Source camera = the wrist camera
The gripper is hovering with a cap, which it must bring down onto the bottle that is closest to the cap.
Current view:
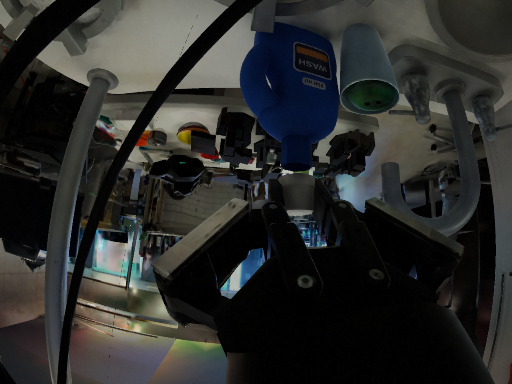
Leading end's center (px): [296, 179]
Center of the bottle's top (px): [296, 166]
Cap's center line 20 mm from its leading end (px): [297, 208]
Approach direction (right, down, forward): [0.07, -0.97, 0.23]
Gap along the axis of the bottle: 5.5 mm
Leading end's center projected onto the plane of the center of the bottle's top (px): [296, 171]
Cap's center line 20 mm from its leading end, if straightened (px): [295, 208]

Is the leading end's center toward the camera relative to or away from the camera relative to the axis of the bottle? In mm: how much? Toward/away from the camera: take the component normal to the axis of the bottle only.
Away, 10.2 mm

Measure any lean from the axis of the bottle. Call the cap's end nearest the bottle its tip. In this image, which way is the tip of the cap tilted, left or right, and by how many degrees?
Left, 4.4 degrees

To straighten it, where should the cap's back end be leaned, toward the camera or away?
It should be leaned away from the camera.

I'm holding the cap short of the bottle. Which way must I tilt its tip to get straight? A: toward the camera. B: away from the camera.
A
